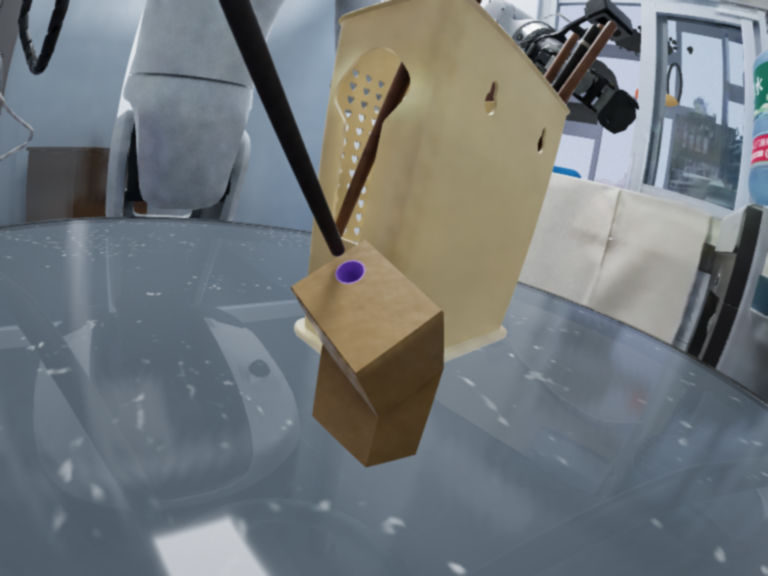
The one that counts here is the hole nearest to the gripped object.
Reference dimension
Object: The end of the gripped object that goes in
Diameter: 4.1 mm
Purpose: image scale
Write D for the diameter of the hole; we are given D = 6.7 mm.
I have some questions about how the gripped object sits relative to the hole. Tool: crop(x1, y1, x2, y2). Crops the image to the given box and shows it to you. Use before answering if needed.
crop(270, 180, 410, 320)
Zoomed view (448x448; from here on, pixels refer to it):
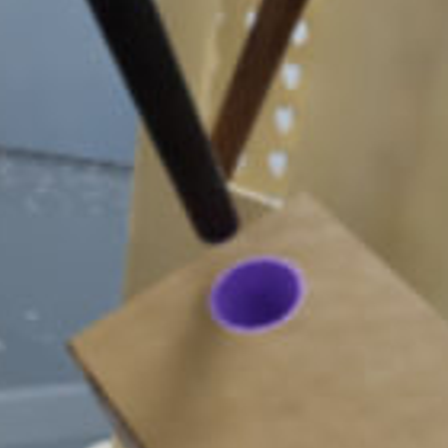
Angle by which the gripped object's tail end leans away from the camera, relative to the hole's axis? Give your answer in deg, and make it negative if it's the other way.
7
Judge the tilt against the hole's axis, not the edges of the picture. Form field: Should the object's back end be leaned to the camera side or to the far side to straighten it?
The back end should be leaned 7° to the camera side.
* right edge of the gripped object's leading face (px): (243, 224)
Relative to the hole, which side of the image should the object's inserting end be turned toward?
Left
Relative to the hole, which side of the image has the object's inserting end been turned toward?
Right
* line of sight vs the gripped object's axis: 53 deg
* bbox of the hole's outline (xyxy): [214, 260, 300, 328]
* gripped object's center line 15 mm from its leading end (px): (153, 76)
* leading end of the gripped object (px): (221, 233)
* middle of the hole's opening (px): (257, 293)
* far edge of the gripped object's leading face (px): (217, 220)
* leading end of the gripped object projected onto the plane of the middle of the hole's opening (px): (229, 256)
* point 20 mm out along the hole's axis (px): (192, 94)
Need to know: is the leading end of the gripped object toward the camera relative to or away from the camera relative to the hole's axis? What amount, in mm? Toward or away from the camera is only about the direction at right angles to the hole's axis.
4.7 mm away
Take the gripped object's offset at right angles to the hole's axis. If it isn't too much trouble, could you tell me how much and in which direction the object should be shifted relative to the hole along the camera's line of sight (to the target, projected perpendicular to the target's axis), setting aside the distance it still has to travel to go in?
4.7 mm toward the camera
